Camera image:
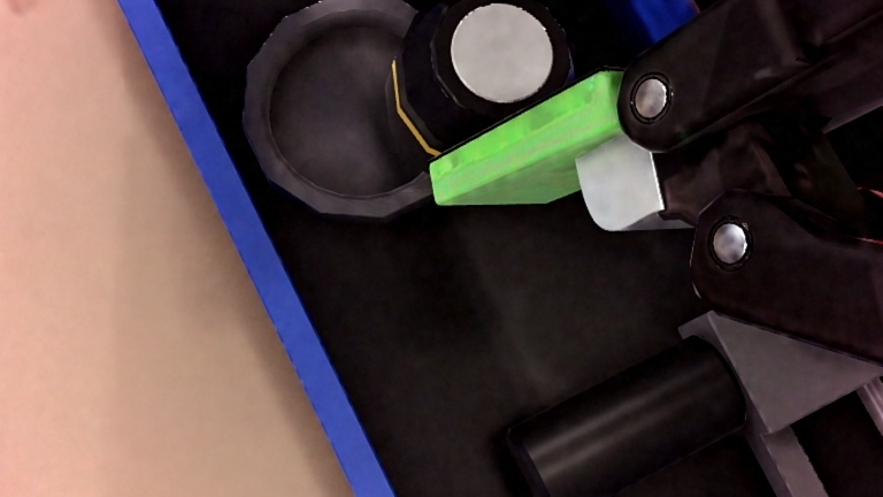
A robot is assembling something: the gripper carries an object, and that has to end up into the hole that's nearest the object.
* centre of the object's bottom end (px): [471, 104]
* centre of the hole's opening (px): [360, 103]
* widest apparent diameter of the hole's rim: 193 px
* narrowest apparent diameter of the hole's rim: 182 px
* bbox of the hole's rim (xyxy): [264, 13, 455, 196]
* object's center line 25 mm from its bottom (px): [502, 52]
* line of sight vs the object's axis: 21°
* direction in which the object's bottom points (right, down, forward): [-0.16, 0.19, 0.97]
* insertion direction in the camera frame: [-0.05, 0.19, 0.98]
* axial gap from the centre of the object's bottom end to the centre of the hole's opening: 0.002 m
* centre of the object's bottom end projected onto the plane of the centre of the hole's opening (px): [470, 108]
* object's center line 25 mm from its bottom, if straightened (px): [485, 51]
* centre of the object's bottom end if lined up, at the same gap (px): [360, 99]
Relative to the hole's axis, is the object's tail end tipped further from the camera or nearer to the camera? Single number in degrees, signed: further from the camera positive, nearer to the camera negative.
1
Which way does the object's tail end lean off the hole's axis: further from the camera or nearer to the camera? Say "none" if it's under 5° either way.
none
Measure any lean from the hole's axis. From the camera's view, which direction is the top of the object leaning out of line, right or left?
Right
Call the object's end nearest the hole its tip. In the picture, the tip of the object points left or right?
left
